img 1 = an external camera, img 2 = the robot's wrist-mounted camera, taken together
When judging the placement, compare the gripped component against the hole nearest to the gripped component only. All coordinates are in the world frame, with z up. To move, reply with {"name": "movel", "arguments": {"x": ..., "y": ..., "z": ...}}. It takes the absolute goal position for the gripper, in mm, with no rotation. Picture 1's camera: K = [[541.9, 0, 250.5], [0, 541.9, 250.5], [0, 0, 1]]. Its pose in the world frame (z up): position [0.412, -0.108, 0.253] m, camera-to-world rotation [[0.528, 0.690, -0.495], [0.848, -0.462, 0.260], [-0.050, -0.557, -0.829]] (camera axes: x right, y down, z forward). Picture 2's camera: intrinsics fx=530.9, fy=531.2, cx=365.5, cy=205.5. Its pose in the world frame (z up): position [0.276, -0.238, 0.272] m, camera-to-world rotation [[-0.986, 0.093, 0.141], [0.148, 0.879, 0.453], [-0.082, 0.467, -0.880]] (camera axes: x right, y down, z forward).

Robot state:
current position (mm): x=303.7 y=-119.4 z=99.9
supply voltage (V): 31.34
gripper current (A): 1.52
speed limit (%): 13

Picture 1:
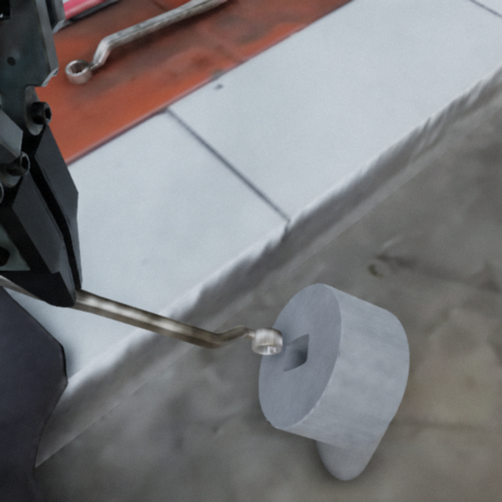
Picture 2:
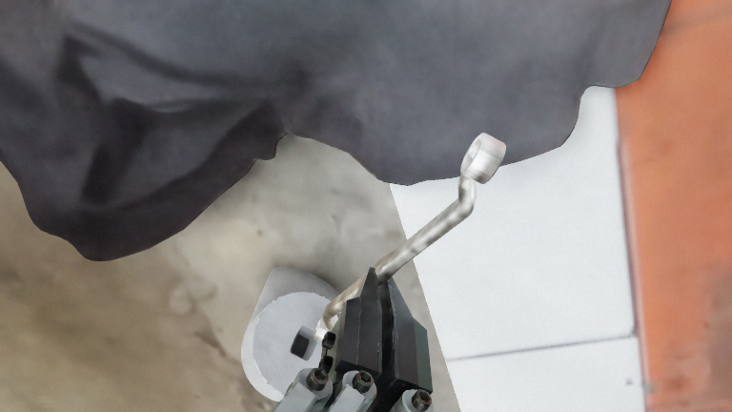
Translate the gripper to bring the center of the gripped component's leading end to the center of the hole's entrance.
{"name": "movel", "arguments": {"x": 311.0, "y": -117.7, "z": 104.5}}
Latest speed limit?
13%
